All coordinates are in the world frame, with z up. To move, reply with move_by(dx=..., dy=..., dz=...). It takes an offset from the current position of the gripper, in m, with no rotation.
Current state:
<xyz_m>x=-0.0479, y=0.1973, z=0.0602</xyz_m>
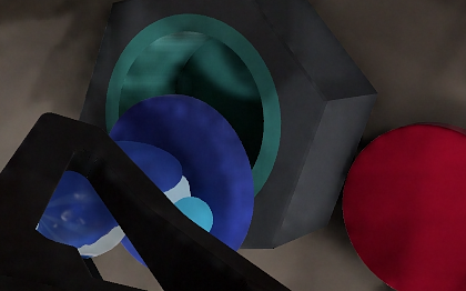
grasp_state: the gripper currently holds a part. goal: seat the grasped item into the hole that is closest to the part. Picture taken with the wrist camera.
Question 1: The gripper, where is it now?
x=-0.0479, y=0.1973, z=0.0602
